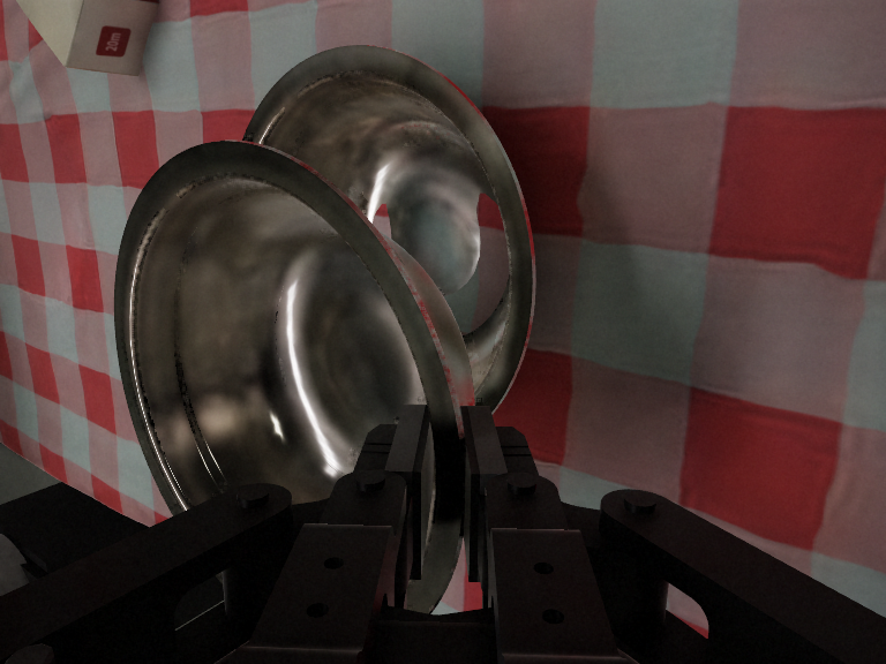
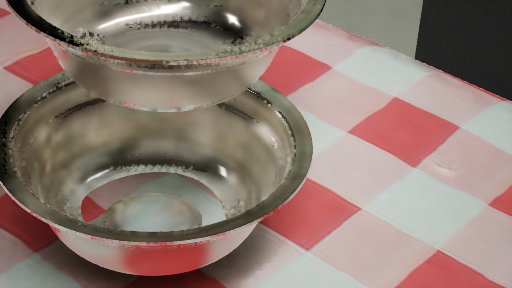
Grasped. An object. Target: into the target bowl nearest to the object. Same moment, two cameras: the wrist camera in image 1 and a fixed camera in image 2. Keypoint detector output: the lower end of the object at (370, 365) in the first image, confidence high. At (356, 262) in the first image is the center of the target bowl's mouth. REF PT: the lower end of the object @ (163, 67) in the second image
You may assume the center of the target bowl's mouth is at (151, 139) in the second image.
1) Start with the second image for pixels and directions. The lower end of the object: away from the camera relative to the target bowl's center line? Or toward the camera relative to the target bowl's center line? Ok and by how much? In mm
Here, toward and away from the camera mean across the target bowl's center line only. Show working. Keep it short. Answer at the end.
The second image: leading end at (163, 67), target bowl at (151, 139)
The first image: leading end at (370, 365), target bowl at (356, 262)
Let g be the gap along the axis, d the offset away from the second image's camera, and s the offset to the right in the second image
s ≈ 5.1 mm
In the second image it looks 31.3 mm out along the axis: 0.81 g + 0.58 d = 31.3
In the first image it looks 31.4 mm across the axis (down is positive): 0.87 d + 0.49 s = 31.4
Solving: g = 14.9 mm, d = 33.2 mm
Answer: Away, 33.2 mm
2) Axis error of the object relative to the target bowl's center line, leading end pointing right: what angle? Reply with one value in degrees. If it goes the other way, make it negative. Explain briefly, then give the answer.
Leading end at (163, 67)
30 mm back along its center line: (165, 6)
If it were straight, that would be at (164, 6)
The difference has a component of 0.9 px right
At about 2.39 px/mm, that's 0.9 / 2.39 = 0.4 mm
Its tail end leans asin(0.4 / 30) = 1° that way, so its leading end points left
Answer: -1
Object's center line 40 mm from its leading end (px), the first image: (265, 406)
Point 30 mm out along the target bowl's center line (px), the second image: (151, 79)
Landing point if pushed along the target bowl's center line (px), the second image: (163, 95)
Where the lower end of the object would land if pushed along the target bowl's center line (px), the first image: (402, 354)
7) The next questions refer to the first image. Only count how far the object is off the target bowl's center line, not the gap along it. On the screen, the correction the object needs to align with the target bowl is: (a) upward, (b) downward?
(a) upward
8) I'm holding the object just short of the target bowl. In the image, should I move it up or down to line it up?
up
